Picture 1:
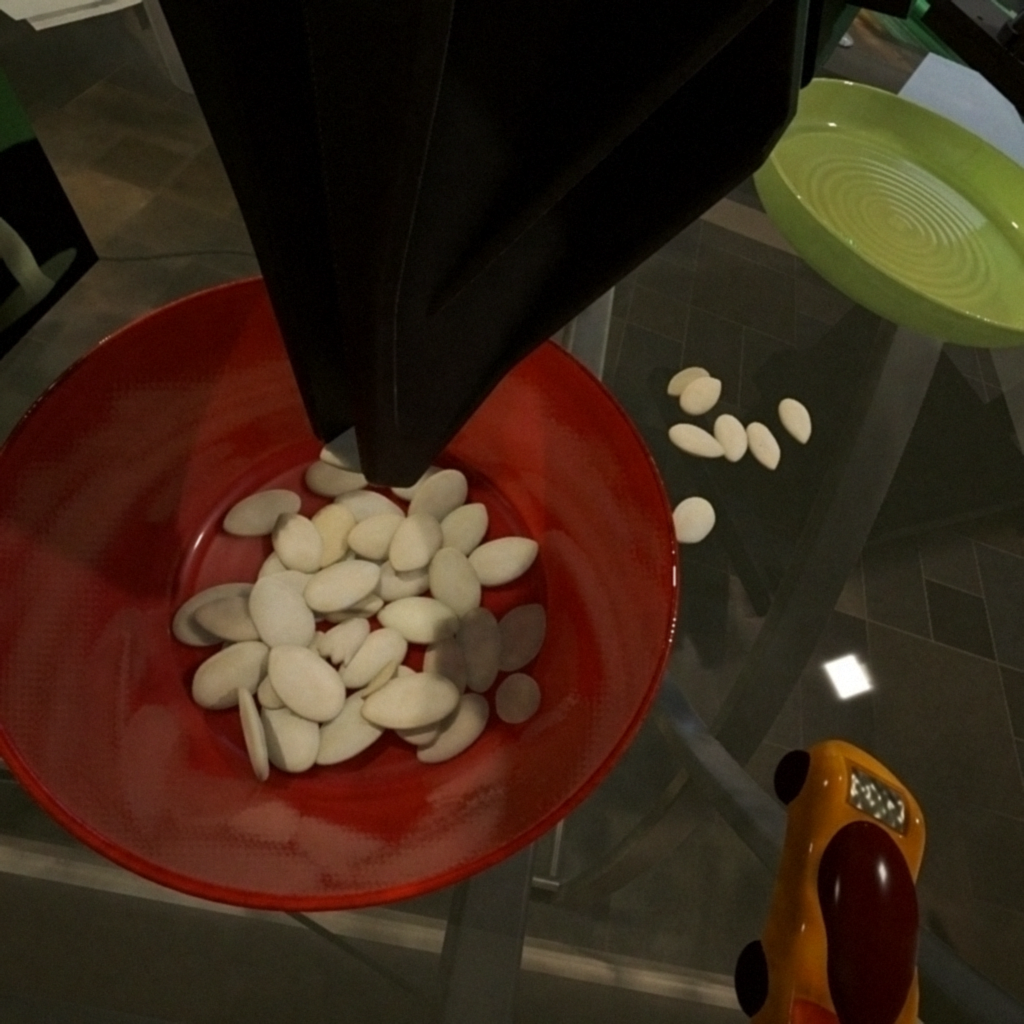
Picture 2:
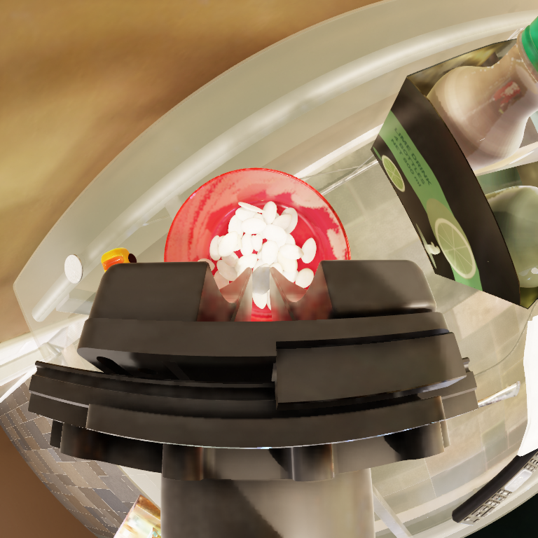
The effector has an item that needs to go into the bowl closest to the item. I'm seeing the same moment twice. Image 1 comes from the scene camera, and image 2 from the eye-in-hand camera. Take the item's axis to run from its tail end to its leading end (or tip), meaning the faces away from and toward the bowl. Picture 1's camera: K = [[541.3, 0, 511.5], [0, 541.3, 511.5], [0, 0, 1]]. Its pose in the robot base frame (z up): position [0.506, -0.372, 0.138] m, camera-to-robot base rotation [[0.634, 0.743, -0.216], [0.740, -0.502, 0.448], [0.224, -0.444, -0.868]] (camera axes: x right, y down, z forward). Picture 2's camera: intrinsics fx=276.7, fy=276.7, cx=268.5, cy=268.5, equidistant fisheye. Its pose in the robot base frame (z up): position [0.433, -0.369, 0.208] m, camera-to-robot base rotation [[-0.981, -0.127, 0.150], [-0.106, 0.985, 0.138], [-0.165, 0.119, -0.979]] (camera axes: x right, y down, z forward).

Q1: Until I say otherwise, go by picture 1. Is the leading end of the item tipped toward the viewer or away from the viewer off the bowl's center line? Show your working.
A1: Leading end at [376, 449]
10 mm back along its center line: [375, 412]
If it were straight, that would be at [376, 416]
The difference has a component of 4.0 px away from the viewer
At about 4.93 px/mm, that's 4.0 / 4.93 = 0.8 mm
Its tail end leans asin(0.8 / 10) = 5° that way, so its leading end points toward the viewer
Answer: toward
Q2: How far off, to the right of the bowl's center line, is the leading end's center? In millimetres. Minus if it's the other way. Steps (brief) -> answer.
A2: Leading end at [376, 449], bowl at [374, 506]
Gap along the axis ≈ 2.9 mm
Pushed straight in, it lands at [376, 457]
Its miss has a component of 1.3 px to the right
Scale that way ≈ 5.66 px/mm
Offset = 1.3 / 5.66 = 0.2 mm
Answer: 0.2
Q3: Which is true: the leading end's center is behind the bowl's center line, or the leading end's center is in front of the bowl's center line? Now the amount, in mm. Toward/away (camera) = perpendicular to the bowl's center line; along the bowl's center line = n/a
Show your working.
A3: Picture 1: leading end at [376, 449], bowl at [374, 506]
Picture 2: leading end at [261, 279], bowl at [250, 266]
Let g be the gap along the axis, d the offset away from picture 1's camera, and s the offset to the right in picture 1
s ≈ 0.2 mm
In picture 1 it looks 10.4 mm out along the axis: 0.45 g + 0.89 d = 10.4
In picture 2 it looks 9.4 mm across the axis (down is positive): 0.92 d + 0.39 s = 9.4
Solving: g = 3.1 mm, d = 10.1 mm
Answer: behind, 10.1 mm
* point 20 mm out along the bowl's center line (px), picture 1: [374, 444]
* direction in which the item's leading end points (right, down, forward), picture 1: [-0.20, 0.51, 0.83]
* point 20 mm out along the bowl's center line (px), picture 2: [241, 270]
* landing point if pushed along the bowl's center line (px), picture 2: [262, 278]
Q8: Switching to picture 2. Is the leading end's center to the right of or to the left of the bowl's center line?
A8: right
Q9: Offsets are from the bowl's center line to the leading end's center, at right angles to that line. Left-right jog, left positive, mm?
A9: 7.5 mm
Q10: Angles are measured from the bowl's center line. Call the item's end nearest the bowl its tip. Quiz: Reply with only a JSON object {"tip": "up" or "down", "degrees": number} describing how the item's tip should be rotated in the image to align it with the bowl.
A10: {"tip": "down", "degrees": 2}
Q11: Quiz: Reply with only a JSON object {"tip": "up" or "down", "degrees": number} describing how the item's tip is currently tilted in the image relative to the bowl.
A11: {"tip": "up", "degrees": 2}
